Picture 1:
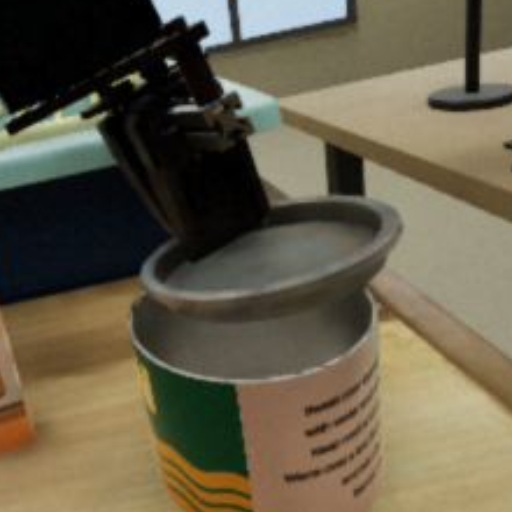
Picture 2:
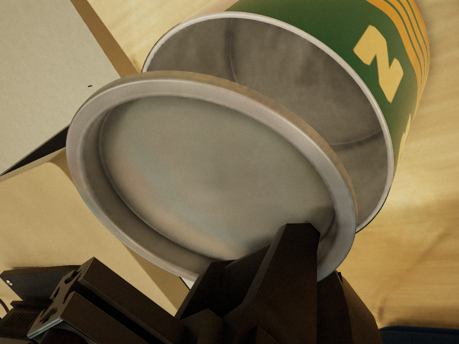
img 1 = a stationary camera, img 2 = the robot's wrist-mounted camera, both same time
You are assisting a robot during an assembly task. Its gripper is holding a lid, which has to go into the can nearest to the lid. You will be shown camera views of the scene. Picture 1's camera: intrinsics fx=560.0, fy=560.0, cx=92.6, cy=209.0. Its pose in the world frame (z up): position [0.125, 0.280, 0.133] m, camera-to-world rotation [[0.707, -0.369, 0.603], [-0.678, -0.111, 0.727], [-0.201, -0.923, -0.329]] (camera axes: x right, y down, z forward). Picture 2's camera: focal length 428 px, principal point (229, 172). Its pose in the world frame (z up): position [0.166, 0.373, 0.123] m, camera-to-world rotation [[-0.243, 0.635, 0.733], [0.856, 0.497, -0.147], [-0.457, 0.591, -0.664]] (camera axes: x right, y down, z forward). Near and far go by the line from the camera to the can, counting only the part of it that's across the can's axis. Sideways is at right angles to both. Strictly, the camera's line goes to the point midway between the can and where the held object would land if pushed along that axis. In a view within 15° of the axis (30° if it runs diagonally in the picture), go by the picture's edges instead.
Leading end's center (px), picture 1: (268, 269)
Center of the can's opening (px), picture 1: (244, 306)
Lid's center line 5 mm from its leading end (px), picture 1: (263, 252)
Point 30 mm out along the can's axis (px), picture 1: (231, 203)
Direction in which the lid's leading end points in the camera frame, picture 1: [0.32, 0.93, 0.19]
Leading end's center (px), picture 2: (214, 181)
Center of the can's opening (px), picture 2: (250, 149)
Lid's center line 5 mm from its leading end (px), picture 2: (207, 196)
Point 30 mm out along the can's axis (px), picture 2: (183, 236)
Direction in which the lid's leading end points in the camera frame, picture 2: [0.30, -0.67, 0.68]
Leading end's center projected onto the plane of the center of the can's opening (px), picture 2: (229, 162)
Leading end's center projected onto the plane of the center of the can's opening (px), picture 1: (271, 296)
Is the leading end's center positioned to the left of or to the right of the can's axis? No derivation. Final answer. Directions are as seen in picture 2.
Left
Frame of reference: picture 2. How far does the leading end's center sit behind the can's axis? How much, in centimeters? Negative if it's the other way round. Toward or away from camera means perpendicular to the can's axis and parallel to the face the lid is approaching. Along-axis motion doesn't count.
0.8
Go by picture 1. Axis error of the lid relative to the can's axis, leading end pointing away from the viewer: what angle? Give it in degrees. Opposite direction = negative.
-6
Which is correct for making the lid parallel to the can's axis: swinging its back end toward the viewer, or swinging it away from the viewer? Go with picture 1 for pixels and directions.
Toward
